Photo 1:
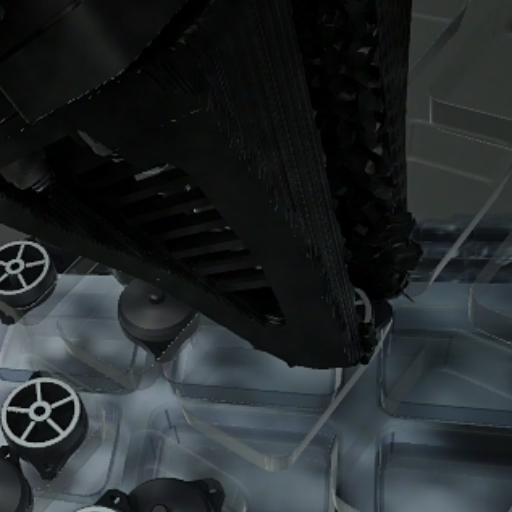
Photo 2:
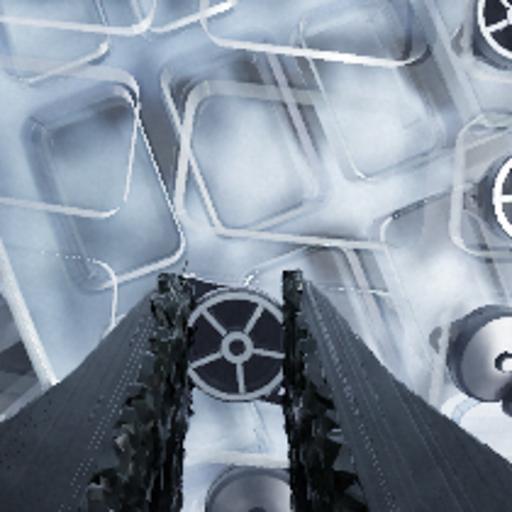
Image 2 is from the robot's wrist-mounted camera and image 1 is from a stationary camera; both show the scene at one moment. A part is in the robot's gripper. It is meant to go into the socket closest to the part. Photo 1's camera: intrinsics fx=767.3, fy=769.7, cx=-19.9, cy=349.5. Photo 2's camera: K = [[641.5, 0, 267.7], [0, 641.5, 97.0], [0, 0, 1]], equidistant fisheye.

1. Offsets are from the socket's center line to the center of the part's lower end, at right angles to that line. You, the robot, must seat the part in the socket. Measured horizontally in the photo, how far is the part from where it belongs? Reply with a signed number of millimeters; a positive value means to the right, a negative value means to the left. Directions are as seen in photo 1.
+6 mm
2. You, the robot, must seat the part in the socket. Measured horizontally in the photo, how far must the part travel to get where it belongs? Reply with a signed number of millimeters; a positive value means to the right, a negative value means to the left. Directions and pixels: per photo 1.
-6 mm
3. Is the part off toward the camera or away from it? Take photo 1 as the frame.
away
